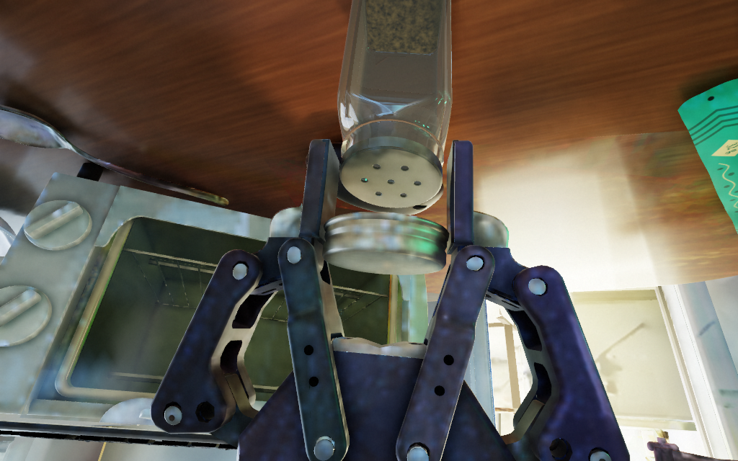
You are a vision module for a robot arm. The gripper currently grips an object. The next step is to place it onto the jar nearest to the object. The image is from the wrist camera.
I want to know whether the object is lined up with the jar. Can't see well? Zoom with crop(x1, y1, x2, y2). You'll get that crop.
crop(290, 110, 470, 290)
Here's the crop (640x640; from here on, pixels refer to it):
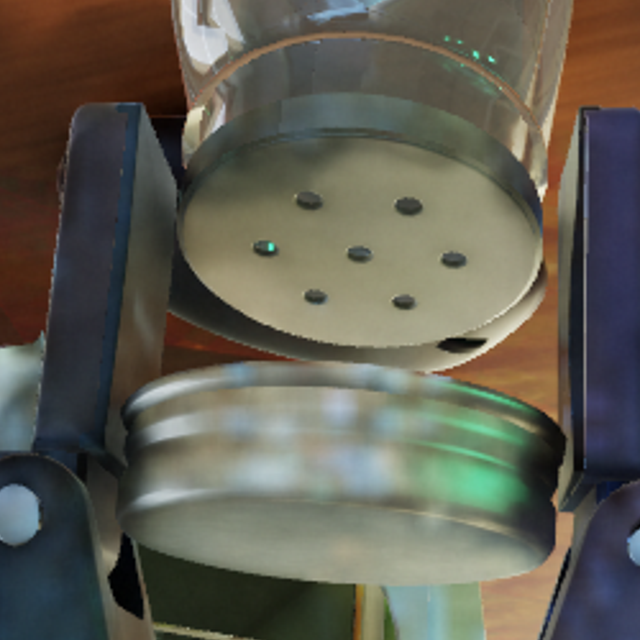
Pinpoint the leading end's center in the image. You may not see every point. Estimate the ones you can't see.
x=345, y=433
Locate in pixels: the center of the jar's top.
x=357, y=256
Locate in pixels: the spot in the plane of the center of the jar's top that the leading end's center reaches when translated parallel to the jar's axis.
x=354, y=244
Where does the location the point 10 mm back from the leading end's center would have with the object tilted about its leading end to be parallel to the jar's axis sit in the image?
x=341, y=523
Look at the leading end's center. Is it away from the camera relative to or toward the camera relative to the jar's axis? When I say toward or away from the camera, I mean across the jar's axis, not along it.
Toward
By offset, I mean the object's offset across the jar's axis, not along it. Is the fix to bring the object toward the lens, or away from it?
Away from the lens, 2.4 mm.
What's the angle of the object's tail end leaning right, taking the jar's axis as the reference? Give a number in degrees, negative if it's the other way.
0
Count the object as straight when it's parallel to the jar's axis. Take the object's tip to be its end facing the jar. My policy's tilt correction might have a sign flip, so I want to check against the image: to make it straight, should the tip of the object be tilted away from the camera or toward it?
The tip should be tilted away from the camera.
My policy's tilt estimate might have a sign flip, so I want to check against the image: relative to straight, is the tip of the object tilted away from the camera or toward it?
The tip is tilted toward the camera.
